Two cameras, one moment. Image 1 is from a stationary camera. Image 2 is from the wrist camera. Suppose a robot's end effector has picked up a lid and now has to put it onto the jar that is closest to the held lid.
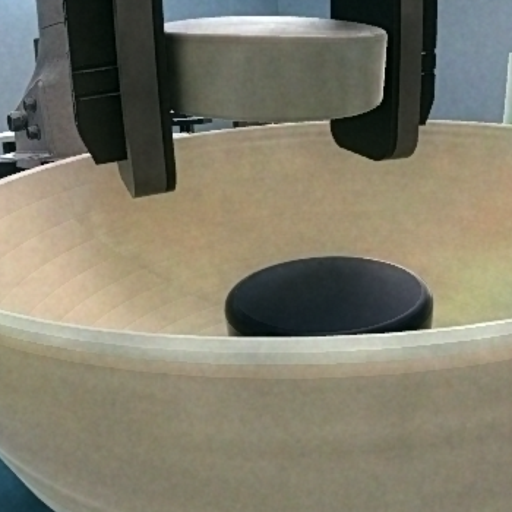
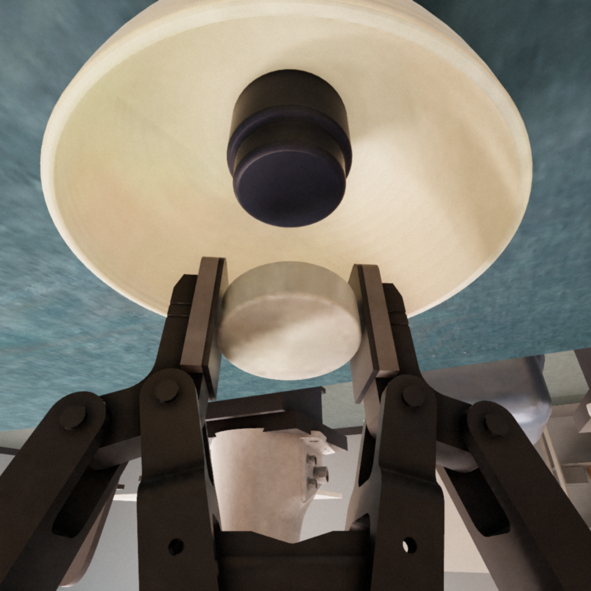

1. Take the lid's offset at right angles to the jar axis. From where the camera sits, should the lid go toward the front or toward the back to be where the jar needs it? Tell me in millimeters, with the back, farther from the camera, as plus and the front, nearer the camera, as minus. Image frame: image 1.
-14 mm
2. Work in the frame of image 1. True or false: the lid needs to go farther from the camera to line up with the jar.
False
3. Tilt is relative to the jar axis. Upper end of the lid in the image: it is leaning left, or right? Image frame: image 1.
right
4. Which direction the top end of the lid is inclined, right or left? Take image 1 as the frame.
It is inclined to the right.
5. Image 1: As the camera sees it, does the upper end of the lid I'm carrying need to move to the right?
No
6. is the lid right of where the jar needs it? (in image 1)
no
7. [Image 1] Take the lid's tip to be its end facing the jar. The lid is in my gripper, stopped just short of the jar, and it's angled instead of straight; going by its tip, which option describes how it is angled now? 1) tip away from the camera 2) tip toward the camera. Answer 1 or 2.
1
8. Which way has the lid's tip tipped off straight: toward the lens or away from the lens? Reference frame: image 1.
Away from the lens, by 11°.
